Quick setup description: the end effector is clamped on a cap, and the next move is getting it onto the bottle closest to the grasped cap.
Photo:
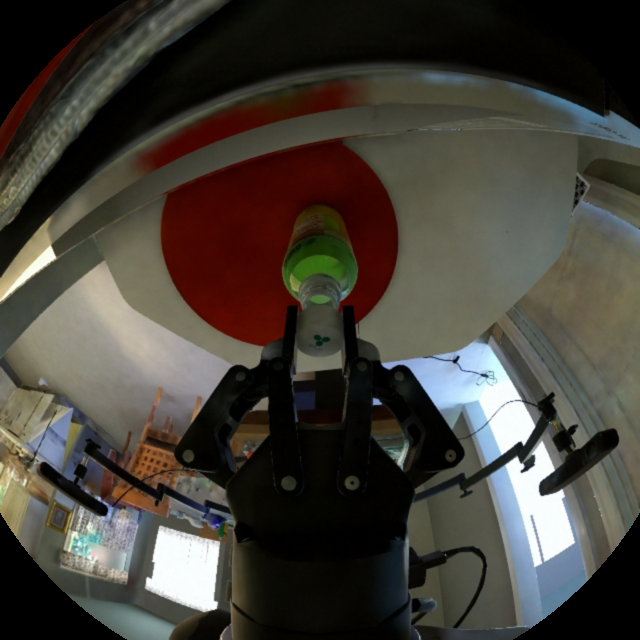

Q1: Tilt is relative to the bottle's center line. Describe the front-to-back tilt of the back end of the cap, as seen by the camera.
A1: Leaning away from the camera
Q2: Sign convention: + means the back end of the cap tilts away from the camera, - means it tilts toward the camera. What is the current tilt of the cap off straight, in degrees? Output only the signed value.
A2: +6
